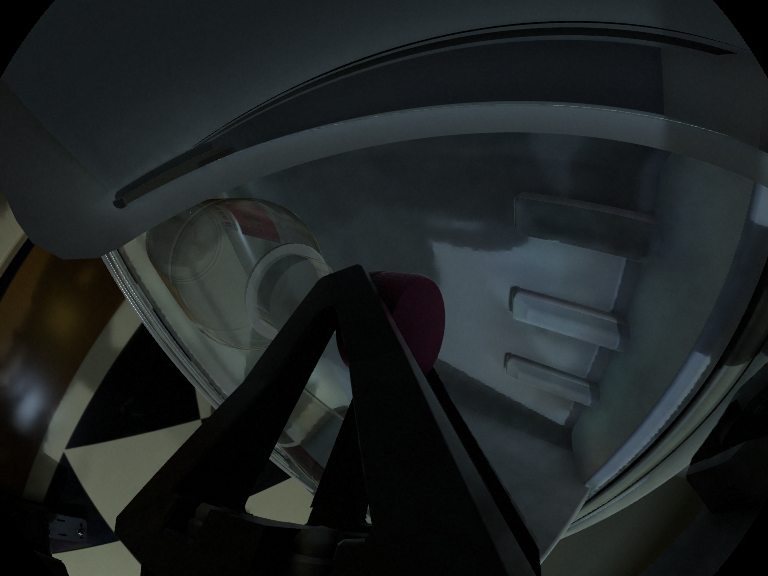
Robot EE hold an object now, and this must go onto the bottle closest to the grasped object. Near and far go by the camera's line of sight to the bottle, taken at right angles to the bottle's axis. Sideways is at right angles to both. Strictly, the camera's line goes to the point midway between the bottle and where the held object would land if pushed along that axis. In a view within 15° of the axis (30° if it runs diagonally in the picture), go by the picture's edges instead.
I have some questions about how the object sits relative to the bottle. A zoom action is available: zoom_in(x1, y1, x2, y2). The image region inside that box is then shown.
zoom_in(230, 170, 510, 450)
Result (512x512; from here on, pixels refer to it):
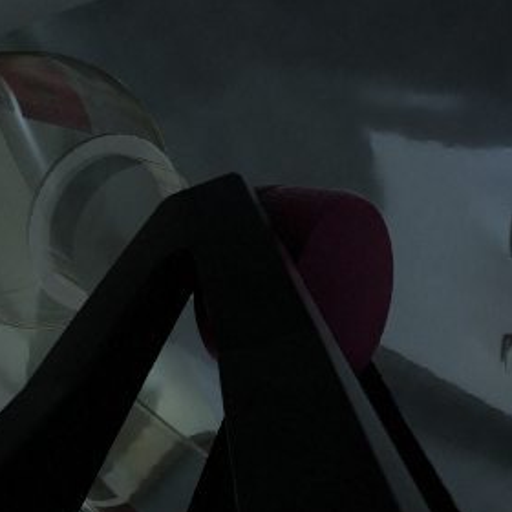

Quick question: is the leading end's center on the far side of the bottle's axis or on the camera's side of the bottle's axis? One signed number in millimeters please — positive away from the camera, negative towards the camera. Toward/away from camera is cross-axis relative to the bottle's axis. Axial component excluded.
13

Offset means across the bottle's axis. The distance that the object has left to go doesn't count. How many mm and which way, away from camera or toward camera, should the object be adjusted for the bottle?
13 mm toward the camera.

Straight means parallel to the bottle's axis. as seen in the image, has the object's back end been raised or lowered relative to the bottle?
it's been raised.

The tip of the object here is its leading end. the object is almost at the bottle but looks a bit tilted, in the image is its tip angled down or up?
its tip is angled down.
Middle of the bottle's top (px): (142, 240)
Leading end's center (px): (262, 280)
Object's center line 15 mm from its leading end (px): (342, 296)
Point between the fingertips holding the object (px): (266, 259)
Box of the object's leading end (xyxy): [190, 183, 316, 375]
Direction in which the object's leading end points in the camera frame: [-0.79, -0.08, 0.61]
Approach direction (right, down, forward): [-0.75, -0.24, 0.62]
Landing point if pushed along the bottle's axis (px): (199, 253)
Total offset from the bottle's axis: 13 mm
